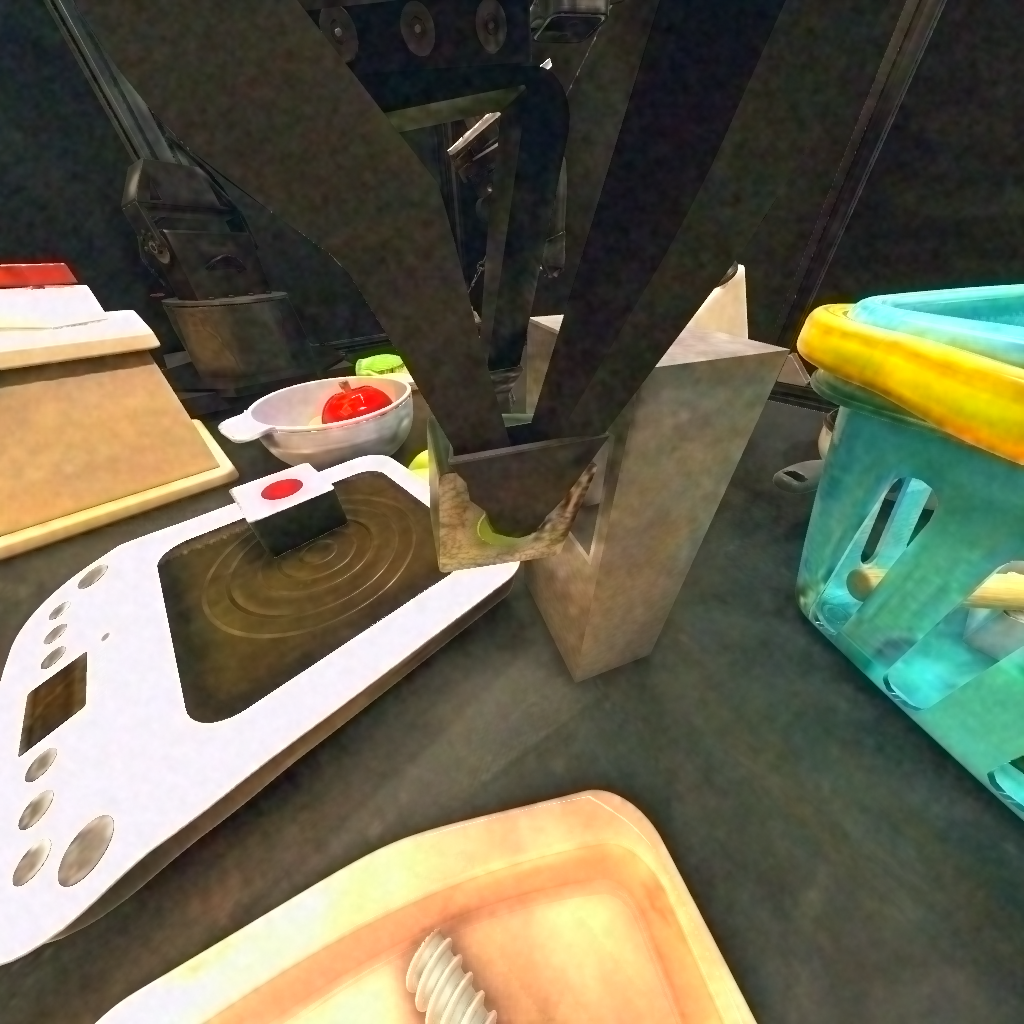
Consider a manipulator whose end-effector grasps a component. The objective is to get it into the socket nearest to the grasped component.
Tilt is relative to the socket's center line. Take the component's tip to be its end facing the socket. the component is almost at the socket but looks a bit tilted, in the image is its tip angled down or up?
its tip is angled down.
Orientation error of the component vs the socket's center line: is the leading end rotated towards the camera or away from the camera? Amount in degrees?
away, 2.3°
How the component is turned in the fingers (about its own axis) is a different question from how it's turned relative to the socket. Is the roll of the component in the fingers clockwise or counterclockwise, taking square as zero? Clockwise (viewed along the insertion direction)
clockwise
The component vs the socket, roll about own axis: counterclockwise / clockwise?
clockwise
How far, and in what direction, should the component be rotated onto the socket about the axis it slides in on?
11.1 degrees counterclockwise
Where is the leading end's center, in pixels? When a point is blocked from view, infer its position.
(562, 488)
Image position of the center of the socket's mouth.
(578, 485)
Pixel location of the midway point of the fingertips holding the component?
(501, 497)
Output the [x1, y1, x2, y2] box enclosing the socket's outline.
[556, 408, 610, 557]
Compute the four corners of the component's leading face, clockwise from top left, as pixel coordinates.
(565, 412), (599, 463), (559, 555), (537, 505)
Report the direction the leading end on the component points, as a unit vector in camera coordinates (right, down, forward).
[0.95, -0.10, 0.29]
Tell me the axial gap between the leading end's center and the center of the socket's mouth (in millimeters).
5.2 mm
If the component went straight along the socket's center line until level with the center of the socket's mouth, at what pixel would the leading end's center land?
(578, 485)
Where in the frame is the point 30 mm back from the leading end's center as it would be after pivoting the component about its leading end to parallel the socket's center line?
(462, 510)
